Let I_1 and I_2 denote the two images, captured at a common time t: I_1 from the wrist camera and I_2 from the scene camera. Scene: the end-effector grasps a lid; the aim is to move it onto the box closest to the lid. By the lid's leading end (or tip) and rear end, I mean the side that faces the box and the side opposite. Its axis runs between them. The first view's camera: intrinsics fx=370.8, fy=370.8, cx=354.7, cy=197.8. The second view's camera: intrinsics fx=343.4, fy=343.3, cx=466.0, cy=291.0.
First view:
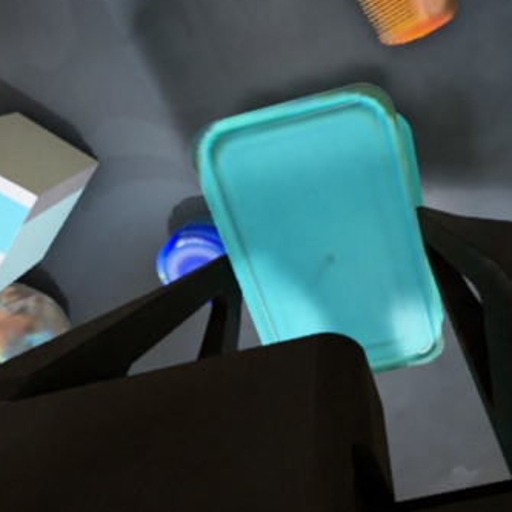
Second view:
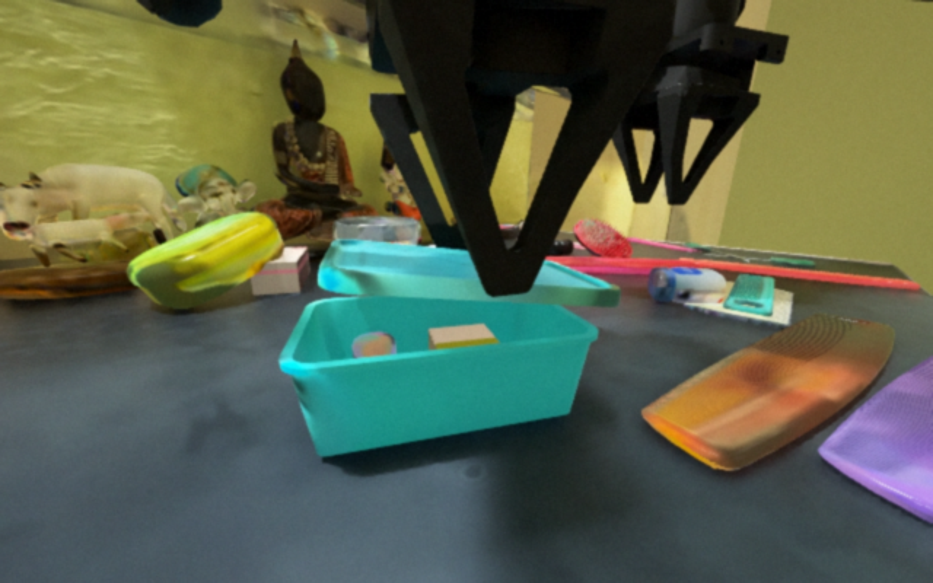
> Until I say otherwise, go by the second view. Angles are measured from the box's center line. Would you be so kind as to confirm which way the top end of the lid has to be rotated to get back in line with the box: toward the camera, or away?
Toward

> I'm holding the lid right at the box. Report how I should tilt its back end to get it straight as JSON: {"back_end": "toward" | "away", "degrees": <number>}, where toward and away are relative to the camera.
{"back_end": "toward", "degrees": 2}

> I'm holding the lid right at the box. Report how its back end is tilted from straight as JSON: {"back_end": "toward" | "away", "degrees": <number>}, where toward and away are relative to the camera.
{"back_end": "away", "degrees": 2}

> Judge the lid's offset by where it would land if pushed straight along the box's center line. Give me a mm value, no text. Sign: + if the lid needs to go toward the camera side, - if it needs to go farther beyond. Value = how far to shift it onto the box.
7.8

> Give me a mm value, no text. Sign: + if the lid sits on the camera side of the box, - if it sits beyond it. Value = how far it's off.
-7.8

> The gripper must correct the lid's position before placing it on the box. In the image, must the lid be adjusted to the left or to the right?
To the left

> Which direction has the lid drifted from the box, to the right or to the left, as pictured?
It has drifted to the right.

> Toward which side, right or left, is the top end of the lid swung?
right
